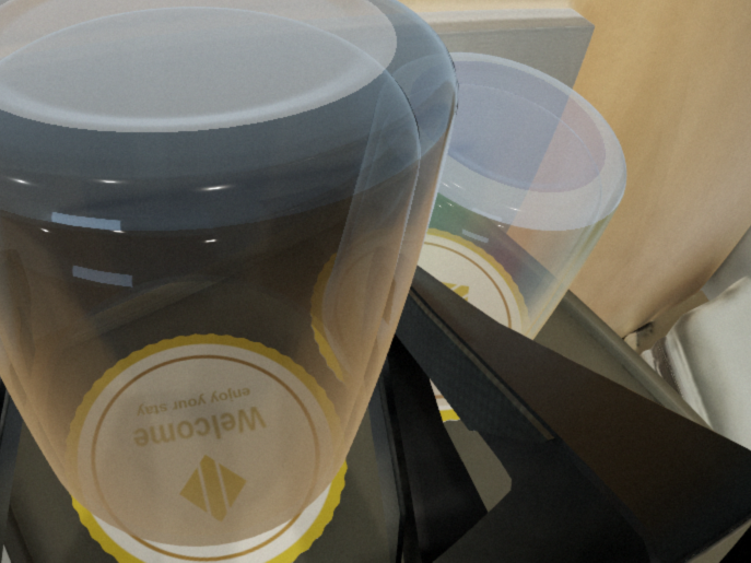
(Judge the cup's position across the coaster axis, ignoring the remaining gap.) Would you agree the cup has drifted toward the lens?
No
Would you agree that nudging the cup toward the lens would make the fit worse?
No
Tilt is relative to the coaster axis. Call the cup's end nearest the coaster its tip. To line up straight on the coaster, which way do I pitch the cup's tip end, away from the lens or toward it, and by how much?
Away from the lens, 5°
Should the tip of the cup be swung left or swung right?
It should be swung right.
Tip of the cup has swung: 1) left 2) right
1
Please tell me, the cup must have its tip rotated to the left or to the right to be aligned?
To the right.
